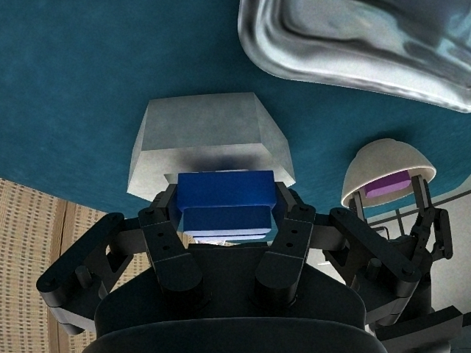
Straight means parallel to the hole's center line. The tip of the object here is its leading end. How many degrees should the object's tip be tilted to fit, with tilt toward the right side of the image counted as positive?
-2°
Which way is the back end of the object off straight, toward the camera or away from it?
Away from the camera, by 4°.
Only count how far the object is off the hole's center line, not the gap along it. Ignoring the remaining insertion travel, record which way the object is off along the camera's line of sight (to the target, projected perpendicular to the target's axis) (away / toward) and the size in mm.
Toward, 24.8 mm
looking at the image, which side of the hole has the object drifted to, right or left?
right
